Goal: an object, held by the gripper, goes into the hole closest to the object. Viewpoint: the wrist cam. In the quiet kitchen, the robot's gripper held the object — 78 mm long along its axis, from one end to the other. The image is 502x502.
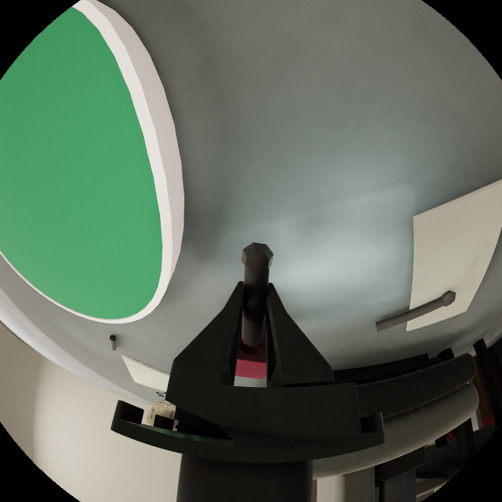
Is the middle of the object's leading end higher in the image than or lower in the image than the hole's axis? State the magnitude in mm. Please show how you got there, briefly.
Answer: Leading end at x=252, y=339, hole at x=250, y=342
Gap along the axis ≈ 8.4 mm
Pushed straight in, it lands at x=249, y=343
Its miss has a component of 0.4 px down in the image
Scale that way ≈ 1.12 px/mm
Offset = 0.4 / 1.12 = 0.4 mm
=> 0.4 mm lower
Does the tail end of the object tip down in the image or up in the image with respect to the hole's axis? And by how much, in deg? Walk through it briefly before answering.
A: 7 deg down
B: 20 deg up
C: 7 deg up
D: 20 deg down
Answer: Leading end at x=252, y=339
50 mm back along its center line: x=256, y=283
If it were straight, that would be at x=276, y=304
The difference has a component of 22.0 px up in the image
At about 1.31 px/mm, that's 22.0 / 1.31 = 16.8 mm
Its tail end leans asin(16.8 / 50) = 20° that way, so its leading end points down in the image
=> B
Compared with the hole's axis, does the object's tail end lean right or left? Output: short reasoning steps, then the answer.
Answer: Leading end at x=252, y=339
50 mm back along its center line: x=256, y=283
If it were straight, that would be at x=276, y=304
The difference has a component of 16.7 px left
At about 1.58 px/mm, that's 16.7 / 1.58 = 10.6 mm
Its tail end leans asin(10.6 / 50) = 12° that way, so its leading end points right
=> left
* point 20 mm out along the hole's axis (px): x=258, y=332
